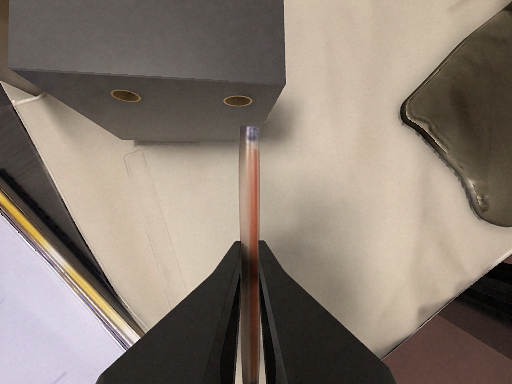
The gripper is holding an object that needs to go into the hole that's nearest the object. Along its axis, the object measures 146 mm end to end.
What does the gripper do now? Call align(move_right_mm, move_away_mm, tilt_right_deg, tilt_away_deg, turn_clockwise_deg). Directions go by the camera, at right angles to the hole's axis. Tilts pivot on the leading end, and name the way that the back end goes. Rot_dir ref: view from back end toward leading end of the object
align(-5.2, -4.4, 1, -5, 0)
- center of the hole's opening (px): (237,101)
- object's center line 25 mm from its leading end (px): (249,178)
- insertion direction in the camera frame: [-0.02, -1.00, 0.04]
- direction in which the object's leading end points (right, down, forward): [0.00, -1.00, -0.05]
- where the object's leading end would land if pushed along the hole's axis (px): (249,105)
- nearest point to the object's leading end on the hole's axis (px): (238,123)
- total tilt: 5.5°
